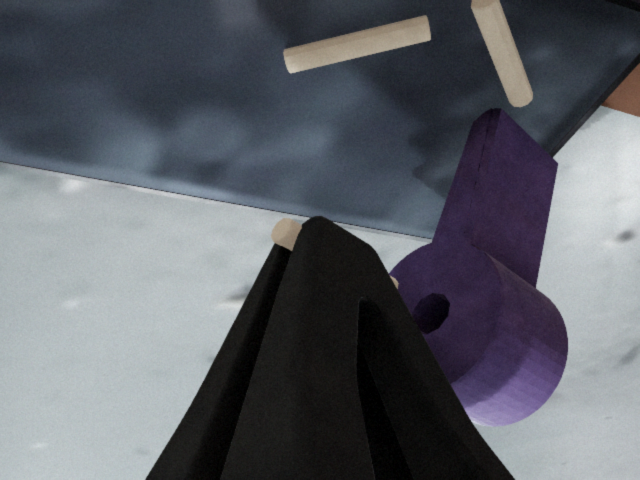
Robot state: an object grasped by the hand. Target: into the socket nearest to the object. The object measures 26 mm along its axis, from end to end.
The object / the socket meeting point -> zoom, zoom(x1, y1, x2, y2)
zoom(270, 160, 550, 440)
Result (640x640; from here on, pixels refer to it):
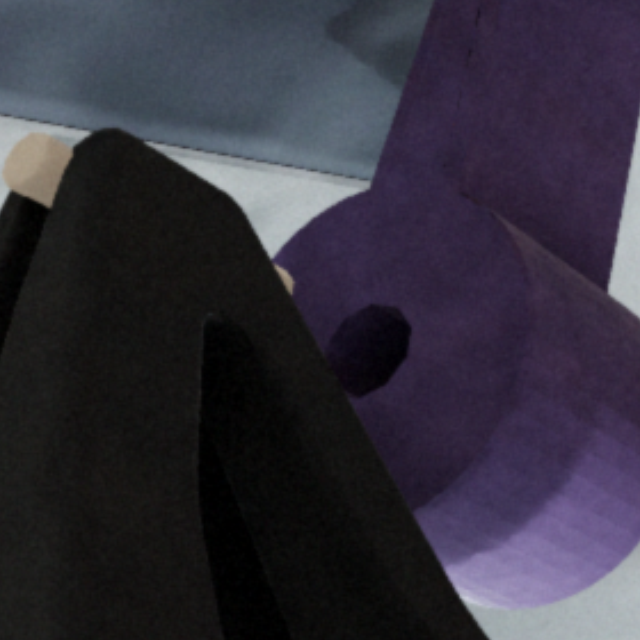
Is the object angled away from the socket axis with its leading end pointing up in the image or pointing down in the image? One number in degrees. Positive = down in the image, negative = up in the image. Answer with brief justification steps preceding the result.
Leading end at (271, 295)
20 mm back along its center line: (89, 194)
If it were straight, that would be at (92, 193)
The difference has a component of 2.9 px down in the image
At about 14.52 px/mm, that's 2.9 / 14.52 = 0.2 mm
Its tail end leans asin(0.2 / 20) = 1° that way, so its leading end points up in the image
So: -1
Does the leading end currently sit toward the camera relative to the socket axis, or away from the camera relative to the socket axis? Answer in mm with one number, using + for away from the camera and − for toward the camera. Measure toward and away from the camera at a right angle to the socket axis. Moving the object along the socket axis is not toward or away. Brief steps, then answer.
Leading end at (271, 295), socket at (365, 350)
Gap along the axis ≈ 16.8 mm
Pushed straight in, it lands at (397, 367)
Its miss has a component of 36.1 px toward the camera
Scale that way ≈ 9.27 px/mm
Offset = 36.1 / 9.27 = 3.9 mm
So: -3.9
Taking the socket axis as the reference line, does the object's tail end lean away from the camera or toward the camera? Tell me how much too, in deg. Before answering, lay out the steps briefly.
Leading end at (271, 295)
20 mm back along its center line: (89, 194)
If it were straight, that would be at (92, 193)
The difference has a component of 2.0 px away from the camera
At about 8.98 px/mm, that's 2.0 / 8.98 = 0.2 mm
Its tail end leans asin(0.2 / 20) = 1° that way, so its leading end points toward the camera
So: away, 1°
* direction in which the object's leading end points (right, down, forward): [0.68, 0.39, 0.62]
